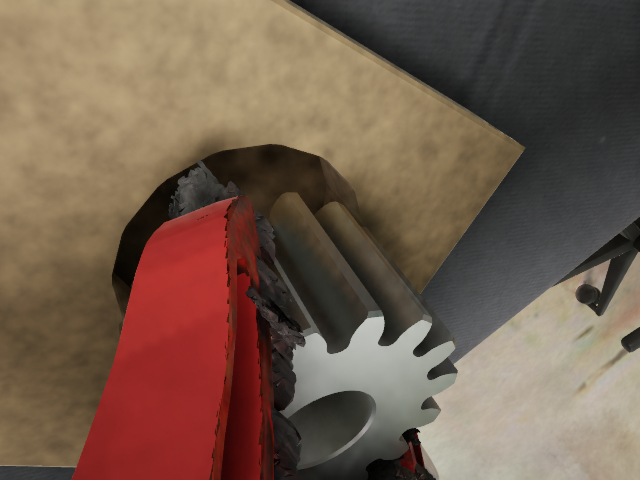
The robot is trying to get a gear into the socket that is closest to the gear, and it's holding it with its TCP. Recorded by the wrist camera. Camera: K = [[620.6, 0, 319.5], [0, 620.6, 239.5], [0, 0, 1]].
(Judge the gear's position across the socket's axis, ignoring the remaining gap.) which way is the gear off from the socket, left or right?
left

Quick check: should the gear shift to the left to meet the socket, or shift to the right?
It should shift to the right.

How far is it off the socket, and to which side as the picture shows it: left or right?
2 mm to the left

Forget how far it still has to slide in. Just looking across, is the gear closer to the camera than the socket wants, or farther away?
farther away

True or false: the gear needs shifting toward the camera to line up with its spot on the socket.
True

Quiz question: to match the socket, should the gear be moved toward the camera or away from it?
Toward it

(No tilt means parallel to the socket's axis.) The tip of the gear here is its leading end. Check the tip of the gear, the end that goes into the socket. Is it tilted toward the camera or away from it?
Toward the camera

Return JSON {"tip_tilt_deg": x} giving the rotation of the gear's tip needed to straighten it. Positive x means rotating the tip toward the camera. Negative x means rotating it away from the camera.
{"tip_tilt_deg": -4}
